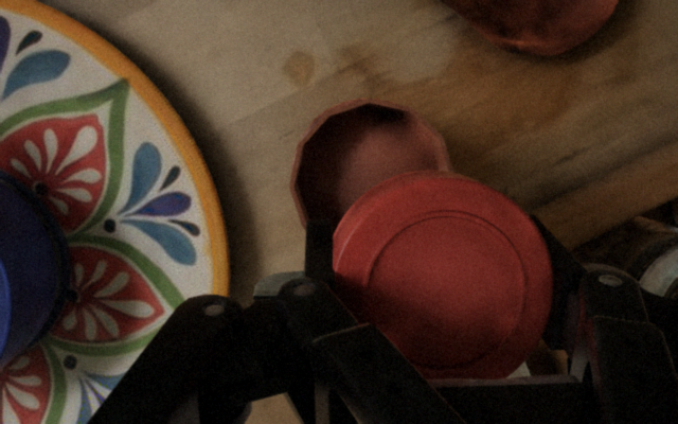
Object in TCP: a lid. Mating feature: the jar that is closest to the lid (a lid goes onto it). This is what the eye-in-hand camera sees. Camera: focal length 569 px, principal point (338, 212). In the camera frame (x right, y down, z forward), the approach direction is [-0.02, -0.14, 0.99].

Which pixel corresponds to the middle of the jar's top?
(372, 182)

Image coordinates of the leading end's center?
(428, 273)

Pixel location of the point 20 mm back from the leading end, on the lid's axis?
(444, 292)

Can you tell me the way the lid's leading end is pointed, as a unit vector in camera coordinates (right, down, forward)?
[-0.04, -0.12, 0.99]

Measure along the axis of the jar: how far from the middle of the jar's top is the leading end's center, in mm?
Can't tell exactly from nearly end-on: probably 8 to 26 mm. A side view would help.

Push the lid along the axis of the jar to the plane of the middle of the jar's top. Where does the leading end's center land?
(417, 257)

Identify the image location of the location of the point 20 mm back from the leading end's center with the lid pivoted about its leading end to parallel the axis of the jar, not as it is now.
(443, 294)

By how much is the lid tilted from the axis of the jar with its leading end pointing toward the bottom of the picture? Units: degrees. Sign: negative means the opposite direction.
1

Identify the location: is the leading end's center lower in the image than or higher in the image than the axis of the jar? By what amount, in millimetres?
Lower, 23.0 mm

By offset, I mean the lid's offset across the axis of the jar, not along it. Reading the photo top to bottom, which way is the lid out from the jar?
Toward the bottom
